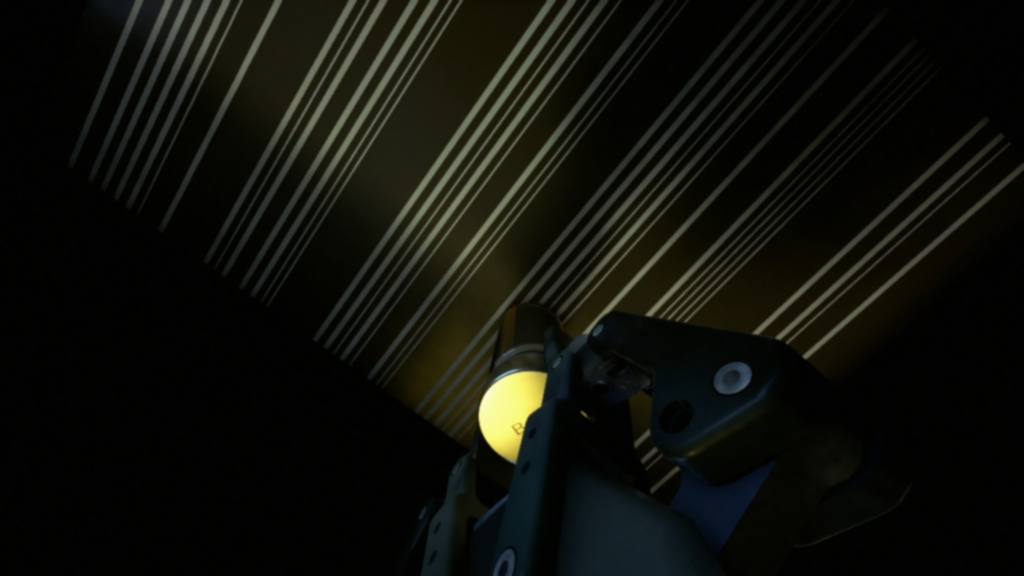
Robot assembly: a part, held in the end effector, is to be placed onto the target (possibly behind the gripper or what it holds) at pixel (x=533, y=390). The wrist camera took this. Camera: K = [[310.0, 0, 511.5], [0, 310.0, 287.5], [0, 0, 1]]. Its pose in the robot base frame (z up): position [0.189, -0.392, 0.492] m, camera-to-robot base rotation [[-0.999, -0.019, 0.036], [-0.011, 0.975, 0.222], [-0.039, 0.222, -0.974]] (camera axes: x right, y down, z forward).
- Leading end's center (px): [533, 400]
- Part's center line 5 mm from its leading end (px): [532, 407]
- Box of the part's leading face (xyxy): [482, 352, 584, 444]
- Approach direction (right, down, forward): [0.04, -0.22, 0.97]
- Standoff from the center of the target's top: 8.6 mm
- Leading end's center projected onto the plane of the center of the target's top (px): [532, 389]
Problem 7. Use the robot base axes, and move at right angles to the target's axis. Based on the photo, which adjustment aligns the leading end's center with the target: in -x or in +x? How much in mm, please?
-x, 0.6 mm
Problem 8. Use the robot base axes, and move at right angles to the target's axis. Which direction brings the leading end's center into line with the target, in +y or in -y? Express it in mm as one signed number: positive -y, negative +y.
-0.3
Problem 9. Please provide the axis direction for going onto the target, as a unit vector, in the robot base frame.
[0.00, 0.00, -1.00]
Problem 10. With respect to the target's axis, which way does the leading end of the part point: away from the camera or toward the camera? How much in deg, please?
0°
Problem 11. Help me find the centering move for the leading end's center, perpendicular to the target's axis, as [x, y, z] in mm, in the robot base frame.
[-0.6, 0.3, 0.0]
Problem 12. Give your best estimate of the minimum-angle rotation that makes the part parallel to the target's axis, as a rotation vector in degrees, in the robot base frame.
[0, -3, 0]
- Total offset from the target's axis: 0.7 mm
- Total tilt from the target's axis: 3°
